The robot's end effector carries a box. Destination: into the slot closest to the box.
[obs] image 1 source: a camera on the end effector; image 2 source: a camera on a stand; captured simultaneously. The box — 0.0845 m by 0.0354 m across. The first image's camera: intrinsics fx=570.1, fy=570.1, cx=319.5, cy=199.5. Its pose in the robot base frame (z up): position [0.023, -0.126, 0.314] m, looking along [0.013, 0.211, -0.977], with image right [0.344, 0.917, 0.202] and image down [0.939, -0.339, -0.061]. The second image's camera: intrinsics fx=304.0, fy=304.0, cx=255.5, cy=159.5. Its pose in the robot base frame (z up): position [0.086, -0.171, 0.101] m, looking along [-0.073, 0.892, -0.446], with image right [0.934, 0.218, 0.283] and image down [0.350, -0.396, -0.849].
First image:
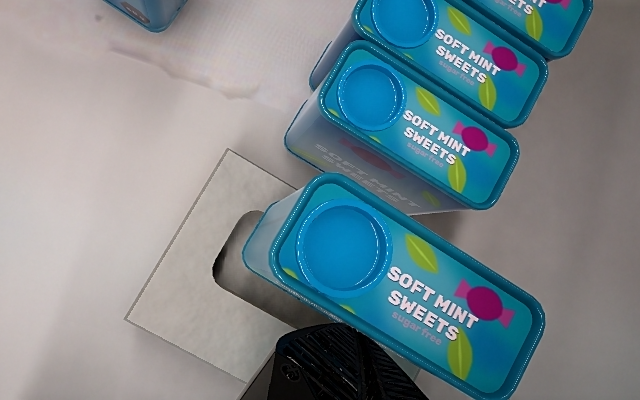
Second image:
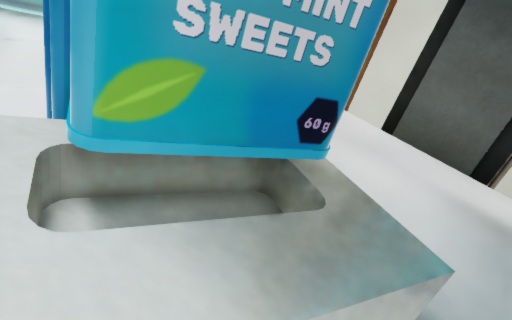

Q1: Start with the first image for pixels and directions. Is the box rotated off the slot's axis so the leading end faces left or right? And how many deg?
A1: 0 degrees
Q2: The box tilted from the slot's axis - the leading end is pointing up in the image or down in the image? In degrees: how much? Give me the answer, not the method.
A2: Down, 1 degree
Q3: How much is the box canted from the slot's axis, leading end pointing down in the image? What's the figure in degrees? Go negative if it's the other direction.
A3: 1
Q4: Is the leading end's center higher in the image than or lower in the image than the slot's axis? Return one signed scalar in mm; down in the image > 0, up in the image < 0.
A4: -6.1
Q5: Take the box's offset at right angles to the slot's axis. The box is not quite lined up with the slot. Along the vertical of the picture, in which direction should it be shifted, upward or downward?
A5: Downward
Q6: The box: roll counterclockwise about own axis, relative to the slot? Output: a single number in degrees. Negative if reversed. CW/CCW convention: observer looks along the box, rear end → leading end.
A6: -2
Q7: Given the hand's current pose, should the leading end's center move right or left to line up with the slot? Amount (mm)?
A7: Left, 9.4 mm
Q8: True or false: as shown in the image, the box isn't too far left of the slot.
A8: True
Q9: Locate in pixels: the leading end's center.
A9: [334, 275]
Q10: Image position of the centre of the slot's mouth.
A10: [308, 286]
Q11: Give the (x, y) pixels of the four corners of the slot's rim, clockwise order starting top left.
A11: [248, 202], [406, 294], [367, 368], [204, 278]
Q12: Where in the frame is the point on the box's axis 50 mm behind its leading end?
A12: [365, 281]
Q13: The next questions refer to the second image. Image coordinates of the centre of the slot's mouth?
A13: [199, 177]
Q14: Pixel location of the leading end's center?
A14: [213, 131]
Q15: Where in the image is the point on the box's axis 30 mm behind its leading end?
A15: [233, 40]
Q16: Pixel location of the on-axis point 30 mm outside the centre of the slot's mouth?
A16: [221, 91]
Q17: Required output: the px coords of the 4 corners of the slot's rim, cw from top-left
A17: [39, 141], [280, 151], [336, 208], [20, 236]
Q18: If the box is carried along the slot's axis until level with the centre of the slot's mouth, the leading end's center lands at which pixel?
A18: [205, 162]
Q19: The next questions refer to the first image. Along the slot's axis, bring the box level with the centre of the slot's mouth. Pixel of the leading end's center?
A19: [328, 273]
